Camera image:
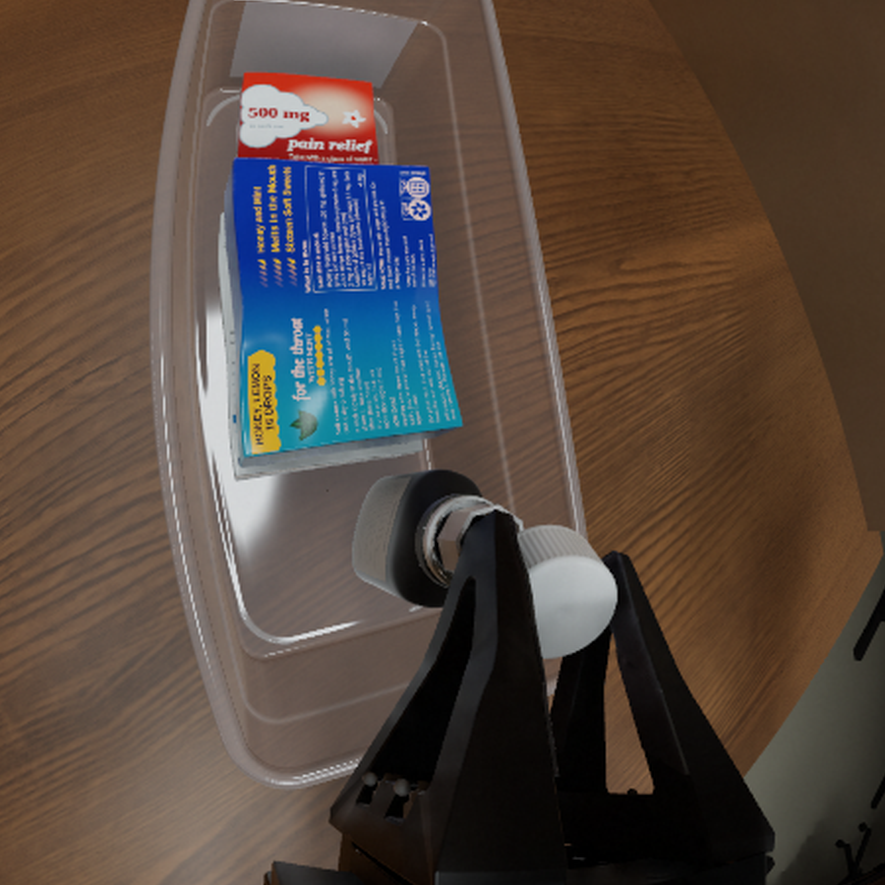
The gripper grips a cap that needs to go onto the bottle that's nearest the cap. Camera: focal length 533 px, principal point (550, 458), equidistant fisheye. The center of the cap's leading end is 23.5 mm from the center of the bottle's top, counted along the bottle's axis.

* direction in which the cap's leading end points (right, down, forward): [-0.32, -0.32, 0.89]
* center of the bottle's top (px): (493, 546)
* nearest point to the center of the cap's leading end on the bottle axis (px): (538, 552)
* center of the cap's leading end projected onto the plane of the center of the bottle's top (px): (494, 568)
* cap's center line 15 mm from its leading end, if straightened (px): (576, 583)
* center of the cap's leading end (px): (540, 577)
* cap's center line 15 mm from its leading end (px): (560, 610)
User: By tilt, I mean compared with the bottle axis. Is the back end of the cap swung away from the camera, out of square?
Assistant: No
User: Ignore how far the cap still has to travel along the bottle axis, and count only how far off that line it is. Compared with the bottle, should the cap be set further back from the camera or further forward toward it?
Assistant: Further forward
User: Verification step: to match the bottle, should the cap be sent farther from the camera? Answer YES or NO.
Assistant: NO
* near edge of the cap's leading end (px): (486, 564)
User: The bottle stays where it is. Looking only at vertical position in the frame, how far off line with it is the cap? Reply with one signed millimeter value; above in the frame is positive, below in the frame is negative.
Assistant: -6 mm
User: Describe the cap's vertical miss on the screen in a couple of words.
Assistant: Too far down
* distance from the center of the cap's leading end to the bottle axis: 6 mm
